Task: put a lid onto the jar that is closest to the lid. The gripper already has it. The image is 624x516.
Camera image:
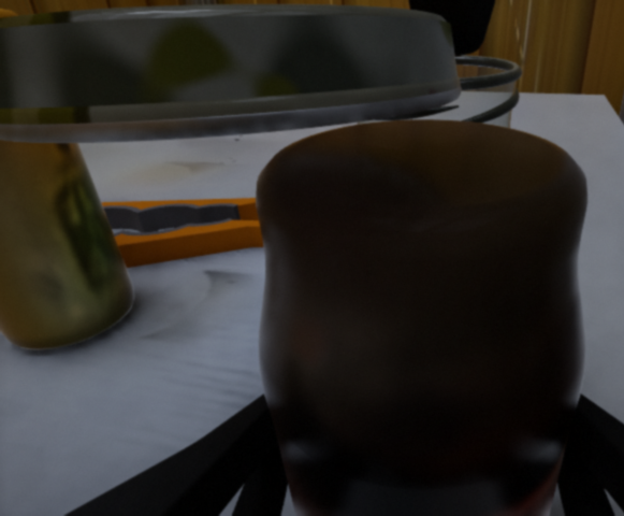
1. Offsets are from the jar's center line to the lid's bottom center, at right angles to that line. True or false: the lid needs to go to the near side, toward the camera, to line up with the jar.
False
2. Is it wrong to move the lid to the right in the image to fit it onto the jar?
No
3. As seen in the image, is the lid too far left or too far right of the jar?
Too far left
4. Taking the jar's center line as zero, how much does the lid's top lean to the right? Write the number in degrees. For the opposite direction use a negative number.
-0.6
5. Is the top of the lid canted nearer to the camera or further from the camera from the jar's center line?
further
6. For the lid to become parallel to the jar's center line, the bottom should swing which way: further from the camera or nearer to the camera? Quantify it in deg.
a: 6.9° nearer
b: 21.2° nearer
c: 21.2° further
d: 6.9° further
d
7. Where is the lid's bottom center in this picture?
(250, 107)
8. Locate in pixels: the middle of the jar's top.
(419, 152)
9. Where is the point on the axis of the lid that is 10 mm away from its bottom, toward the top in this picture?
(236, 27)
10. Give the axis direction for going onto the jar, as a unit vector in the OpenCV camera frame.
[0.02, 0.86, 0.50]
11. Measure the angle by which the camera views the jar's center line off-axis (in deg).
72.6
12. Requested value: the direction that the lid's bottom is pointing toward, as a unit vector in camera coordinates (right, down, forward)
[0.04, 0.92, 0.40]
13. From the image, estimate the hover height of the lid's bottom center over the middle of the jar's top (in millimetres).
9.0
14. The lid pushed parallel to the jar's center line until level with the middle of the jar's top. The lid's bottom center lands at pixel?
(261, 169)
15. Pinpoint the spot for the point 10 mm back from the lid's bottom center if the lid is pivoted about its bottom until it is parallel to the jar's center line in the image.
(235, 27)
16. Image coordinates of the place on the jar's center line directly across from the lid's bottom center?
(419, 94)
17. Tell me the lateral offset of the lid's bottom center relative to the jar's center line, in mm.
24.8
